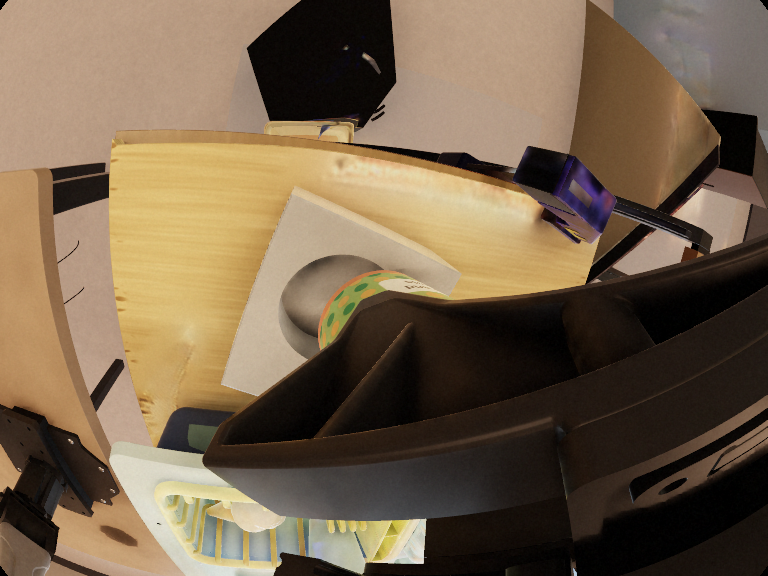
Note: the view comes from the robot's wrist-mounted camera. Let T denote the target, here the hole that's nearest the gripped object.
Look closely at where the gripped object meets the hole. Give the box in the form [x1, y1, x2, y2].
[210, 140, 550, 480]
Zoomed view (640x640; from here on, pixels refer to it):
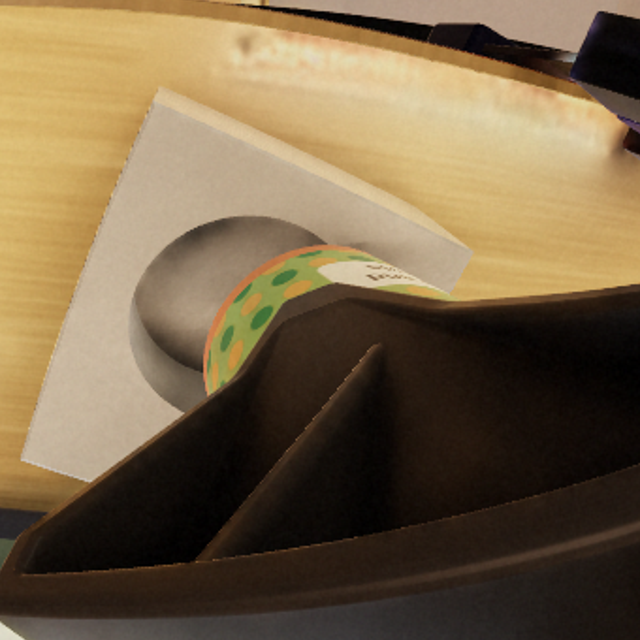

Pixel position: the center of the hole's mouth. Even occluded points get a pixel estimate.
[246, 329]

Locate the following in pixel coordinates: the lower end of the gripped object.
[318, 358]

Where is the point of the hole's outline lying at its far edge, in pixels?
[280, 418]

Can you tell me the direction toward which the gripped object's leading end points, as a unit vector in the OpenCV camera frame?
[-0.35, -0.26, 0.90]

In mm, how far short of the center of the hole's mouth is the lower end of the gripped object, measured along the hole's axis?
12.0 mm

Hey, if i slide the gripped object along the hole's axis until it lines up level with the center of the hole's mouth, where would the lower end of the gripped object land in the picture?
[308, 337]

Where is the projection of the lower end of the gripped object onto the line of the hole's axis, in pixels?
[251, 350]

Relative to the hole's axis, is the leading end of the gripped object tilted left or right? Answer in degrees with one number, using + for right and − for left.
-9

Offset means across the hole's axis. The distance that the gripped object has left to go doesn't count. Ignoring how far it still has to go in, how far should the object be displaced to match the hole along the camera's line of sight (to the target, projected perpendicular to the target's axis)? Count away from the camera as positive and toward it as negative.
-8.8 mm

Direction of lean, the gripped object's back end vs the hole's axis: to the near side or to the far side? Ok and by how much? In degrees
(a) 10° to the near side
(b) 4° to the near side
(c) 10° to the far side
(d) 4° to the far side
b

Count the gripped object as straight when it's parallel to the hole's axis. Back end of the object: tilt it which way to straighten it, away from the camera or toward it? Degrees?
Away from the camera, 4°
